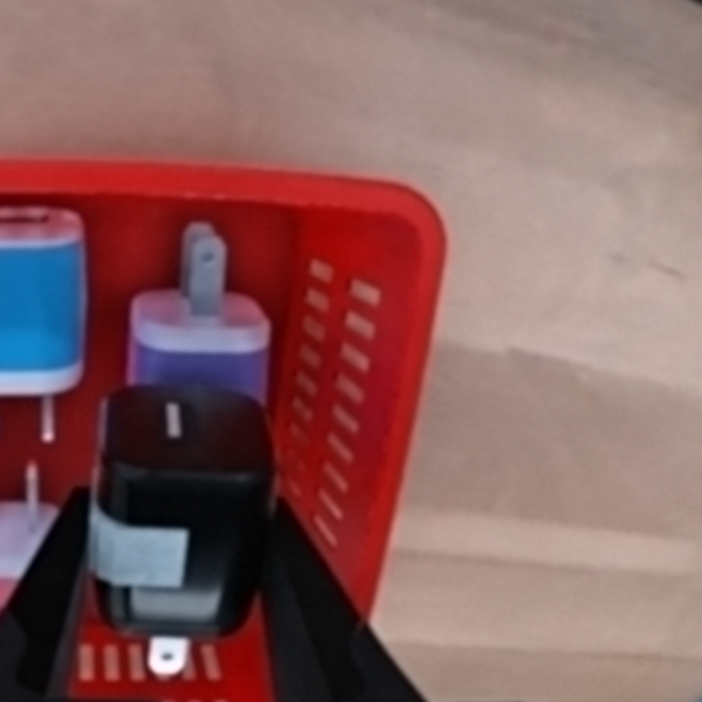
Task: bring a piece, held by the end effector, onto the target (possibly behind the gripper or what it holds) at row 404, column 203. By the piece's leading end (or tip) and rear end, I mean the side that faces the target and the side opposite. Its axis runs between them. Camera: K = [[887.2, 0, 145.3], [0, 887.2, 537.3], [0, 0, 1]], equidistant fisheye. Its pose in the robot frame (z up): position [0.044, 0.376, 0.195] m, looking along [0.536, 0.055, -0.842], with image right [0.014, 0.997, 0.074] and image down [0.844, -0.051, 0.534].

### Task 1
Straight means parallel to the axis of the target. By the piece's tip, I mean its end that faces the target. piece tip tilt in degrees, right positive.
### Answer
5
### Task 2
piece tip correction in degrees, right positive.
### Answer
-5
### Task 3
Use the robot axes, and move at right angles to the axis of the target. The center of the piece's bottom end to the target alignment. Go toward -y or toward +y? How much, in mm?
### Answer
+y, 6 mm
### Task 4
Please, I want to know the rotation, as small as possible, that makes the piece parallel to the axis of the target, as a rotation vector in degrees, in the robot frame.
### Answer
[-4, -5, 0]
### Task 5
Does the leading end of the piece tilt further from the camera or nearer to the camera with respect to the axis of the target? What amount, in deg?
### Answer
nearer, 4°
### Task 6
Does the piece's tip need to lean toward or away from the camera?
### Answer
It needs to lean away from the camera.
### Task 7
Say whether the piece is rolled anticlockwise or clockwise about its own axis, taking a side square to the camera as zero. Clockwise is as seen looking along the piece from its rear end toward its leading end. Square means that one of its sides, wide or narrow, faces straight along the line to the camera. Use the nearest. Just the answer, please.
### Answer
clockwise
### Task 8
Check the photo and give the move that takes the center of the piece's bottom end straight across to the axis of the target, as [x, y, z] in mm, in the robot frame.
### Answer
[-9.8, 6.2, 0.0]
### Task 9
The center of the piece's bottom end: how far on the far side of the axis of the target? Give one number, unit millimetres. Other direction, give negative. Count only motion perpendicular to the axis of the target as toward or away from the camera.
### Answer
8
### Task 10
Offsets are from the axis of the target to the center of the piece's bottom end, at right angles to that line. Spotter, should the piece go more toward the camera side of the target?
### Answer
Yes
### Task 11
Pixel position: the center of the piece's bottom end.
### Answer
(175, 463)
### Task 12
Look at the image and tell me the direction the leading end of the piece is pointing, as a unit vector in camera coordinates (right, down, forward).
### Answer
[-0.01, -0.61, 0.79]
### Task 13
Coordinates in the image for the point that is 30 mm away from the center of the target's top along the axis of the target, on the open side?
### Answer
(226, 474)
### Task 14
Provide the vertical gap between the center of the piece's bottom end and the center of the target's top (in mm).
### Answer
7 mm
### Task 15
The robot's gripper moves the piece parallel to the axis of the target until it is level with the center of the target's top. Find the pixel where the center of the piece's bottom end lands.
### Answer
(172, 449)
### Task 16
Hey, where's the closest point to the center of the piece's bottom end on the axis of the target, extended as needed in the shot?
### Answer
(207, 418)
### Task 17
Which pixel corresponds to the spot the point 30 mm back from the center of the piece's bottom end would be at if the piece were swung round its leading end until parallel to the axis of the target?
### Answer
(193, 544)
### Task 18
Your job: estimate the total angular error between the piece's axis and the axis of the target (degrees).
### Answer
6°
